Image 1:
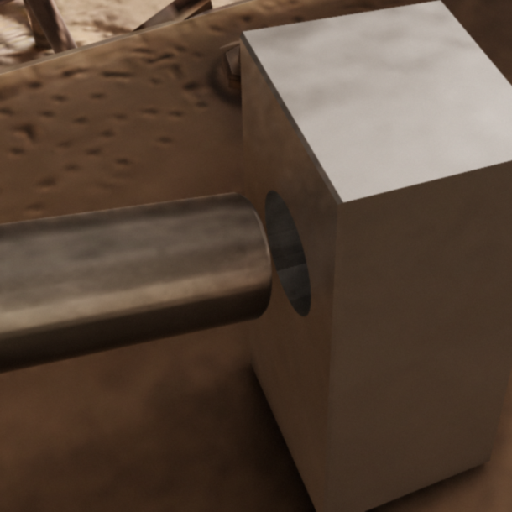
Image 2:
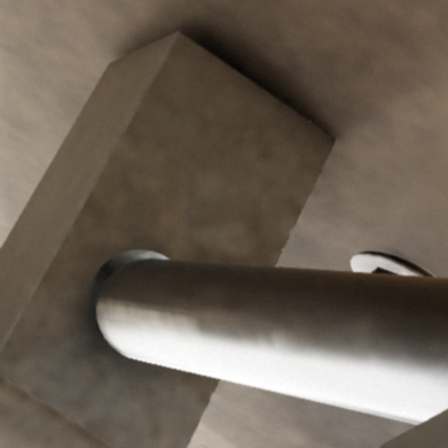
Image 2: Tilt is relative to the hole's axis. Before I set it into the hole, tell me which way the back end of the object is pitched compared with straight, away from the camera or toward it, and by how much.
Toward the camera by 7°
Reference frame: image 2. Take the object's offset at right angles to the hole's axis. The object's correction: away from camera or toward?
Away from the camera.
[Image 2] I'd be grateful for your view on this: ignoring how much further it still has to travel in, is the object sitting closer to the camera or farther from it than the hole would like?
closer
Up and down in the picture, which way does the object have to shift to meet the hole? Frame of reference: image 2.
Up
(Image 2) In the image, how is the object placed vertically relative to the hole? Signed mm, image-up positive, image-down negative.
-1.7 mm
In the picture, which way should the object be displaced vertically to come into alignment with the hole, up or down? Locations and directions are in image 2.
Up
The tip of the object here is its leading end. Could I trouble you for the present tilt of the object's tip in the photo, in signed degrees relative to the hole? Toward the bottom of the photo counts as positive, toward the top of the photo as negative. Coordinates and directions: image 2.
-6°
